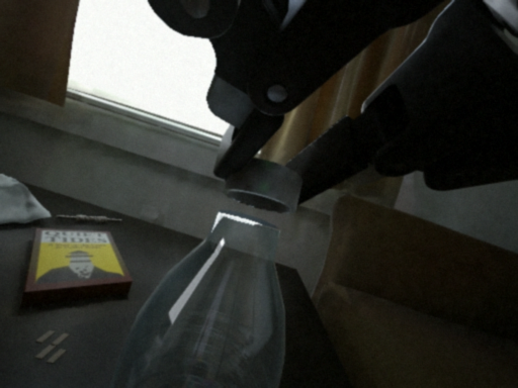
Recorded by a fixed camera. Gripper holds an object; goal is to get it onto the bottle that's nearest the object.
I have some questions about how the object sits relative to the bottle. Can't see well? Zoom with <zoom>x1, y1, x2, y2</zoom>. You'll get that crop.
<zoom>210, 140, 330, 260</zoom>
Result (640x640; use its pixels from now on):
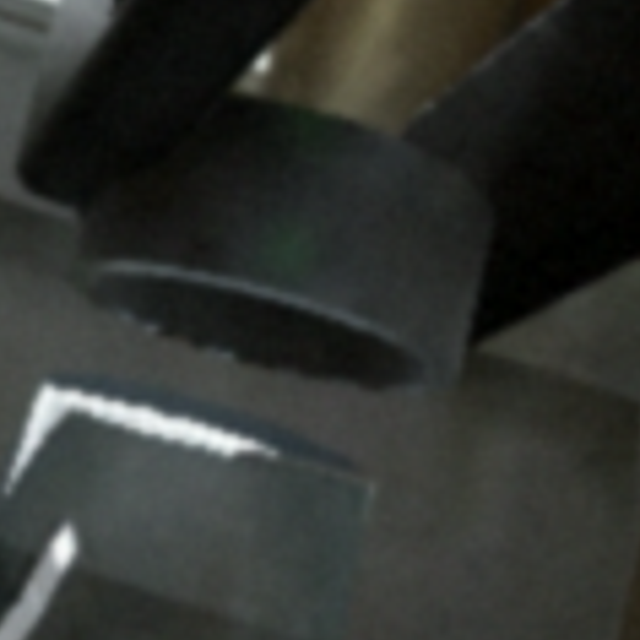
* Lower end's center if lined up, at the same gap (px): (242, 329)
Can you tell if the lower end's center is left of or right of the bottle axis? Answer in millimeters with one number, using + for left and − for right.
-1
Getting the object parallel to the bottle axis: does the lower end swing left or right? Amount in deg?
Left, 2°
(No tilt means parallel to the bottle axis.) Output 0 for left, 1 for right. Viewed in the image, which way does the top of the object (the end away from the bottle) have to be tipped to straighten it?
1
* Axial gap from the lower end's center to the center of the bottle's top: 8 mm
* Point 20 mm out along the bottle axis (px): (294, 166)
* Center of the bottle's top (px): (210, 428)
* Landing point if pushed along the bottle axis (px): (227, 431)
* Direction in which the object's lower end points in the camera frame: [-0.26, 0.94, -0.22]
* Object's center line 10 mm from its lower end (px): (293, 208)
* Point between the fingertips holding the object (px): (260, 180)
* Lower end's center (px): (258, 333)
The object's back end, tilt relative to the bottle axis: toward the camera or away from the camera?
Away
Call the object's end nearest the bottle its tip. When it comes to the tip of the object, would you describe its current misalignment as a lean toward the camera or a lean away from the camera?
Toward
